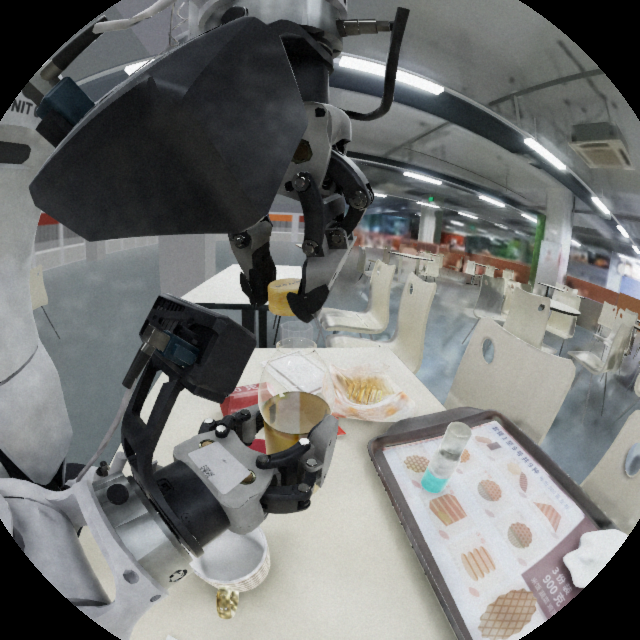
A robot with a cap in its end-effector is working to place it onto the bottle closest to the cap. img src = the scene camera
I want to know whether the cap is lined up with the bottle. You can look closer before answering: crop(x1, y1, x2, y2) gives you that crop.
crop(230, 250, 330, 350)
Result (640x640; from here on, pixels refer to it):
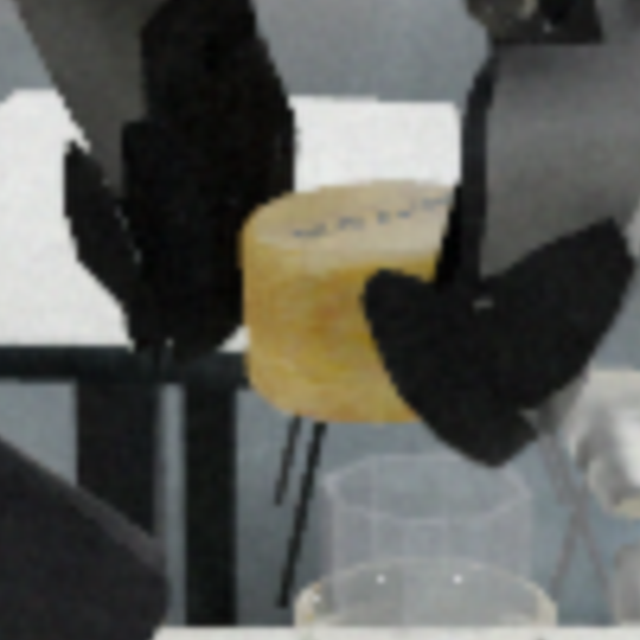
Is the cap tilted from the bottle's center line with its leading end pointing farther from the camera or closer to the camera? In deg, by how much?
Farther, 6°
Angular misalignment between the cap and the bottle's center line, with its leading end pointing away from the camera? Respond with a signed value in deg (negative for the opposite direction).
6
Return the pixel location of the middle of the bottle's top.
[426, 485]
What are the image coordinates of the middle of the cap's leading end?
[384, 368]
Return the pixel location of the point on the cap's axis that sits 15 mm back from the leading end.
[378, 234]
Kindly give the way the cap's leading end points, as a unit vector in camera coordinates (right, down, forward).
[0.00, 0.90, 0.43]
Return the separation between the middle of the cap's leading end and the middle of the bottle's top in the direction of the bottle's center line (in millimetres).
14.4 mm
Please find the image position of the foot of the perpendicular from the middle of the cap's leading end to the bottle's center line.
[429, 361]
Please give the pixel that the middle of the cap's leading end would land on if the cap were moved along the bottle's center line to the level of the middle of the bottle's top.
[382, 494]
